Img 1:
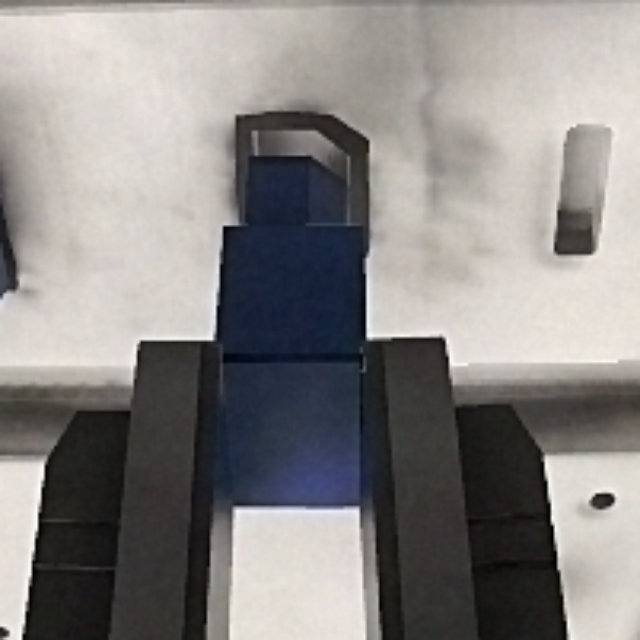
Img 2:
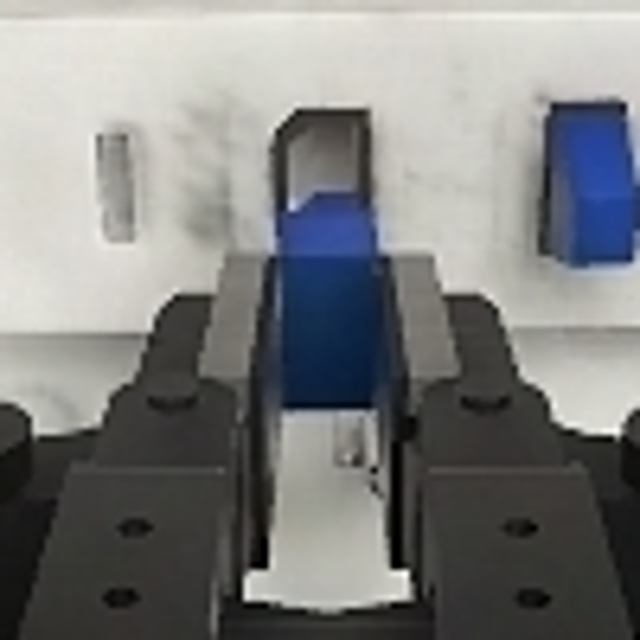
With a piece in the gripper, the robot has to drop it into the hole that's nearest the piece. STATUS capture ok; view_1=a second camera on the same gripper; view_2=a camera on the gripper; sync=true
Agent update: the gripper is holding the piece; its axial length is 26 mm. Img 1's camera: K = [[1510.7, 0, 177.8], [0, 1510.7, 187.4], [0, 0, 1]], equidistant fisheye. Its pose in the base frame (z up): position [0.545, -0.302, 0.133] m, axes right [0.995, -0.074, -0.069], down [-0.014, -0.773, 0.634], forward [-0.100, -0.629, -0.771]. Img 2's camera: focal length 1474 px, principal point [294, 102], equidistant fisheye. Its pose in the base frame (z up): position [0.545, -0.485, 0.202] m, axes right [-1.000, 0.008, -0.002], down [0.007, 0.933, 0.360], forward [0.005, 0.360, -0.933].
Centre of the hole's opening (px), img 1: [302, 201]
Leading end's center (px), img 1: [299, 224]
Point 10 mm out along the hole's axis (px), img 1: [302, 267]
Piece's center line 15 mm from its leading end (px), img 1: [296, 343]
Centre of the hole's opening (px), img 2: [321, 185]
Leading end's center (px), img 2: [323, 252]
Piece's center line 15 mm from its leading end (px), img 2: [327, 299]
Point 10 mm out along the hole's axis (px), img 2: [322, 216]
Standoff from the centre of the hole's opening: 9.9 mm
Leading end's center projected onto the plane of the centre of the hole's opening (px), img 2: [322, 220]
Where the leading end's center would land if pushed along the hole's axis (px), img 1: [300, 159]
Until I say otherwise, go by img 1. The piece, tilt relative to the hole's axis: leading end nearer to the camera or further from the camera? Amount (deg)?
Nearer, 4°
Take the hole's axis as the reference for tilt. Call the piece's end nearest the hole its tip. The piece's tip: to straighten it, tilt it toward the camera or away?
Away, by 4°.
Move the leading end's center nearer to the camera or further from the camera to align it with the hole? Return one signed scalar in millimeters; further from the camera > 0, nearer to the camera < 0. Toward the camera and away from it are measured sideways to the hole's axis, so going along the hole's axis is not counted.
5.4
